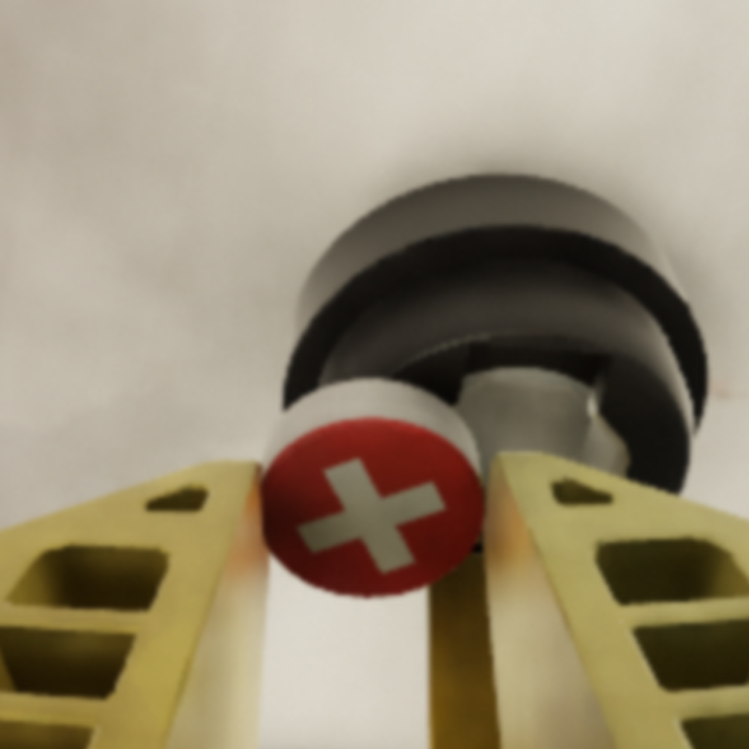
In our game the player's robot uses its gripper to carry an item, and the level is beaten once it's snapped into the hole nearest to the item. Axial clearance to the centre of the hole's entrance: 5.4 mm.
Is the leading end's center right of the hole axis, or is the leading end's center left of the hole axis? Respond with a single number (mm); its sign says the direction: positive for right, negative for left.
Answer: -15.0
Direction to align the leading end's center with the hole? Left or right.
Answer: right
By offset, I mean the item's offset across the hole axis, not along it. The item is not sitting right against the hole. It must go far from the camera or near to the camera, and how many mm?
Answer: Far from the camera, by 7.1 mm.
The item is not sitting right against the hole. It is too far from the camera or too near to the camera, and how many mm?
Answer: Too near to the camera, by 7.1 mm.
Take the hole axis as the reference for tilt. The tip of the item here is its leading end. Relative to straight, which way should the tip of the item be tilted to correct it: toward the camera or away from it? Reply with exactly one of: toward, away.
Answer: toward
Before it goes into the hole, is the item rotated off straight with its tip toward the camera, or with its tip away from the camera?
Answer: It's rotated with its tip away from the camera.
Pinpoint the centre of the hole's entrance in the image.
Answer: (512, 471)
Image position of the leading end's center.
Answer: (369, 468)
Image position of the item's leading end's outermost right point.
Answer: (477, 457)
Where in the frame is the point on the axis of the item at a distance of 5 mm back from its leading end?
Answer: (370, 499)
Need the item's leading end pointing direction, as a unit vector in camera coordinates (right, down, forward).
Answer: [-0.03, -0.43, 0.90]
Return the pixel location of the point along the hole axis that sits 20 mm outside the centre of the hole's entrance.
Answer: (535, 609)
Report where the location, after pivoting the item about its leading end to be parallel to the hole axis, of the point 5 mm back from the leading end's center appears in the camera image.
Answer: (369, 502)
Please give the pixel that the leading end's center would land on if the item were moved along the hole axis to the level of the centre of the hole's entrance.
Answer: (369, 434)
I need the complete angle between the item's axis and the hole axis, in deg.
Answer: 5.5
